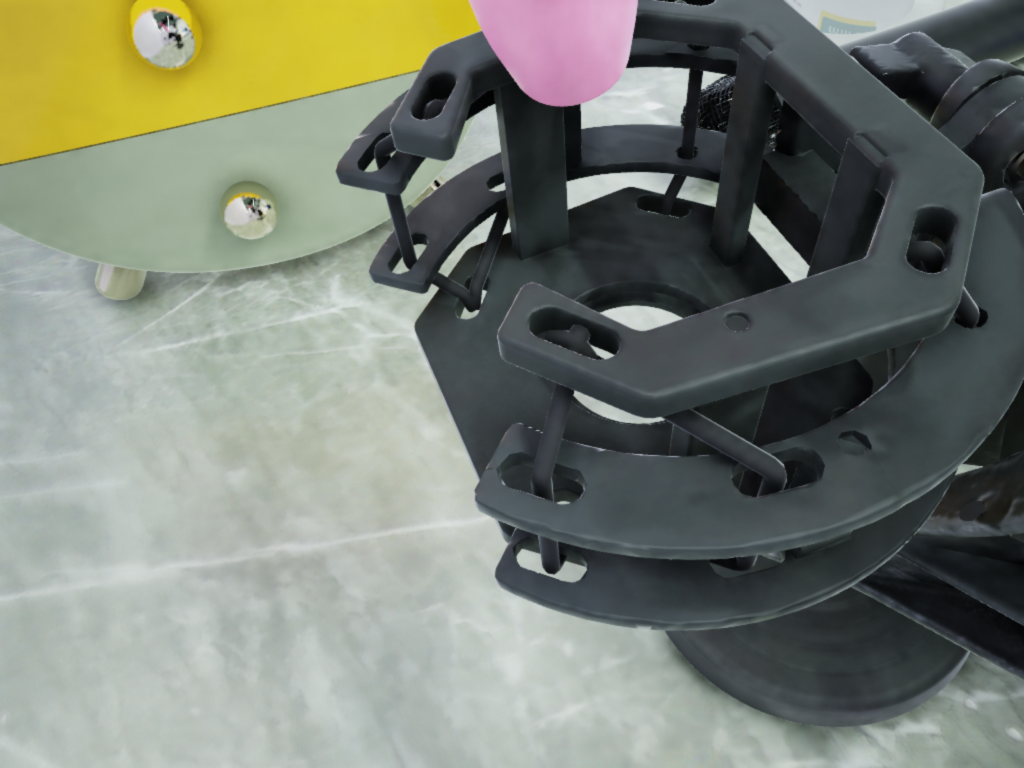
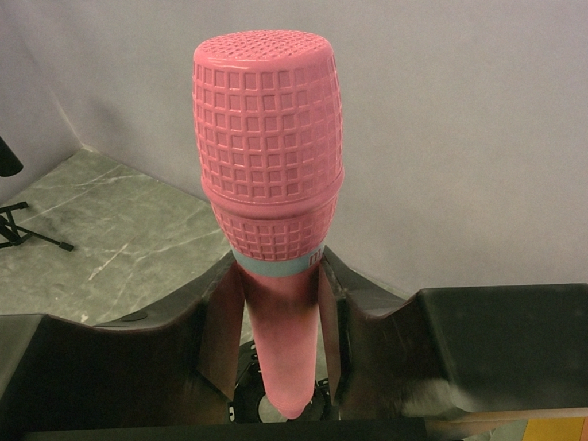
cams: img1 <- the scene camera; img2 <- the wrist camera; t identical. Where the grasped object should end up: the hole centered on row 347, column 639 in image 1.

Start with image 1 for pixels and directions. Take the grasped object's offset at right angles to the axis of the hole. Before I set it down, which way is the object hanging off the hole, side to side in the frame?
Left

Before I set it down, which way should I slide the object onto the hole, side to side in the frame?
Right

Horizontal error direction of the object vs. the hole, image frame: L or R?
L

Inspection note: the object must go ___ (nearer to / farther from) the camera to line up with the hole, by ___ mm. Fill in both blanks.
Nearer to, 13 mm

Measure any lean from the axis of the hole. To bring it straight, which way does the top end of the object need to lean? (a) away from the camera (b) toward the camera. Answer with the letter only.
a

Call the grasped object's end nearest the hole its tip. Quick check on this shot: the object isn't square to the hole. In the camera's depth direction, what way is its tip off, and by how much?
Away from the camera, 11°

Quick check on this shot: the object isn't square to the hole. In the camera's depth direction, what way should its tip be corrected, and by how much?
Toward the camera, 11°

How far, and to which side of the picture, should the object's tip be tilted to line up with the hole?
7° to the left

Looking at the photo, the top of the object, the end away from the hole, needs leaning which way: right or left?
right
